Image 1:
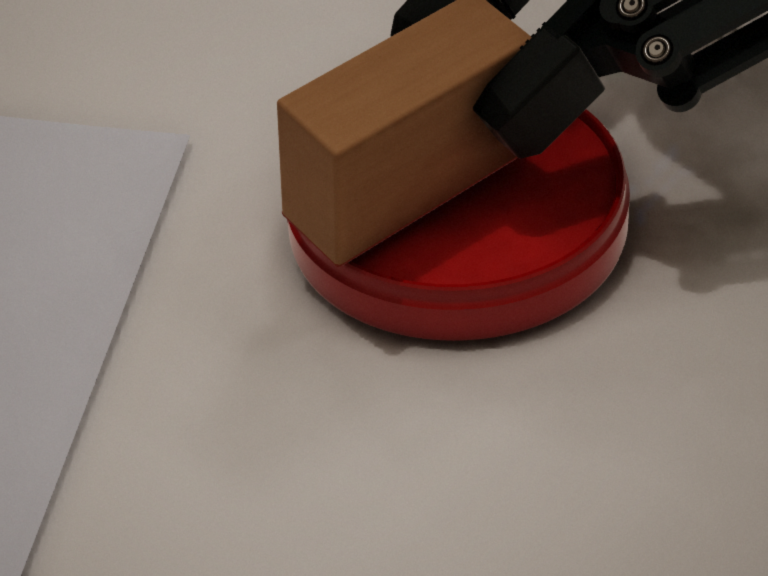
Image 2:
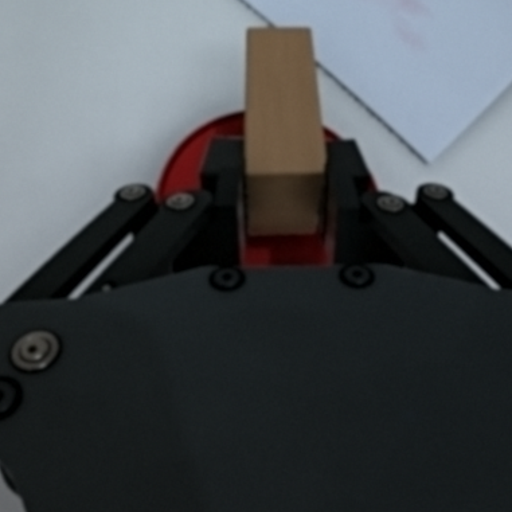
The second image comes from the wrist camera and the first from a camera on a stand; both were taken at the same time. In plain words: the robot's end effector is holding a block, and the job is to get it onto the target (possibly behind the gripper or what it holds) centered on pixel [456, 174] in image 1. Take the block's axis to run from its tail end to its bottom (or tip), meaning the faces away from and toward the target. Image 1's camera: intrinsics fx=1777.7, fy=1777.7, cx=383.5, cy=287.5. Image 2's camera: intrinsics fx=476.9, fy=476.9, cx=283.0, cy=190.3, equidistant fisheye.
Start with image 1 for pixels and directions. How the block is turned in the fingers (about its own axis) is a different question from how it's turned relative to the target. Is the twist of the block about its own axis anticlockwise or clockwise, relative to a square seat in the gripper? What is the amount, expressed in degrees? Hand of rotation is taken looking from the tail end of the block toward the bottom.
anticlockwise, 1 degree
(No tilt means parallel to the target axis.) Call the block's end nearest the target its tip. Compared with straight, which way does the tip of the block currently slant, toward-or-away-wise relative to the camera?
Away from the camera
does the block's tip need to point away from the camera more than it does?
no
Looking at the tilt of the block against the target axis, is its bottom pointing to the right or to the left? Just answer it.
left
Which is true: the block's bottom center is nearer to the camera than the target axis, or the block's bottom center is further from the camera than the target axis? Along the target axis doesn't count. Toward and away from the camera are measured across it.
nearer
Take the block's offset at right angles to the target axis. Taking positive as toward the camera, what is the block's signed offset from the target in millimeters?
+5.9 mm
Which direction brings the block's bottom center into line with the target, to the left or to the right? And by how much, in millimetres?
right, 9.7 mm
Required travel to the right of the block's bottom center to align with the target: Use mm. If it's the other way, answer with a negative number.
9.7
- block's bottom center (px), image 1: [404, 184]
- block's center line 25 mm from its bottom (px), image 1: [407, 87]
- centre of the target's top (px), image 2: [273, 202]
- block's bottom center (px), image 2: [279, 161]
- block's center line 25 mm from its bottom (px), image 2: [281, 102]
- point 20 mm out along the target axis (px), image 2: [286, 164]
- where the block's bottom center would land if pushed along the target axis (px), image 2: [277, 166]
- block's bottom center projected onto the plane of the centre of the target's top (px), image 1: [405, 197]
